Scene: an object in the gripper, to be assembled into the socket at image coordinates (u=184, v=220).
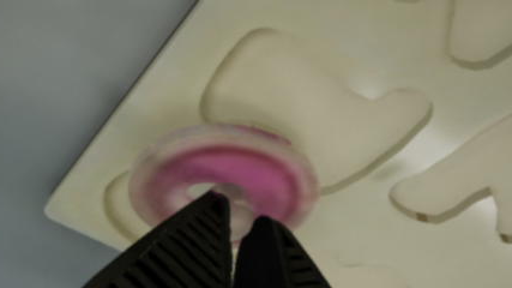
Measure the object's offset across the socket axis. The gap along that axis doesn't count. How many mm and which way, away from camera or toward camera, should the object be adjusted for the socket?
24.1 mm away from the camera.
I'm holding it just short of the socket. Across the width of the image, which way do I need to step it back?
To the left.
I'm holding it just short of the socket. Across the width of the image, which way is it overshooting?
To the right.
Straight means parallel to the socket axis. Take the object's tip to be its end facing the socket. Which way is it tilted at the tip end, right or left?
left
